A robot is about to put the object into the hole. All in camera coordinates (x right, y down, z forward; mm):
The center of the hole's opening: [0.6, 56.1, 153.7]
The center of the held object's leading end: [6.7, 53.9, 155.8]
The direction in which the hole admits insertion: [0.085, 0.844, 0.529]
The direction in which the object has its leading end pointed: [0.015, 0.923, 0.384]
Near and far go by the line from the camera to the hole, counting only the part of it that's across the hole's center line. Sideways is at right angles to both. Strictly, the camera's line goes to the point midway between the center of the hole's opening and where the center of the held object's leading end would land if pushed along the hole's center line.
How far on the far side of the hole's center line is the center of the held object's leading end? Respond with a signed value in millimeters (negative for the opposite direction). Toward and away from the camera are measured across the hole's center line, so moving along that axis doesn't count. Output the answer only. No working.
3
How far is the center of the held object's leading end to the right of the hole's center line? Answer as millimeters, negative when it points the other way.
6
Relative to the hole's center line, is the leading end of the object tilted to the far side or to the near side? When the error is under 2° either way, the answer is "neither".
Near side
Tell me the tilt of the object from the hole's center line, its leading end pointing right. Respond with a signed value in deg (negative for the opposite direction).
-4.6
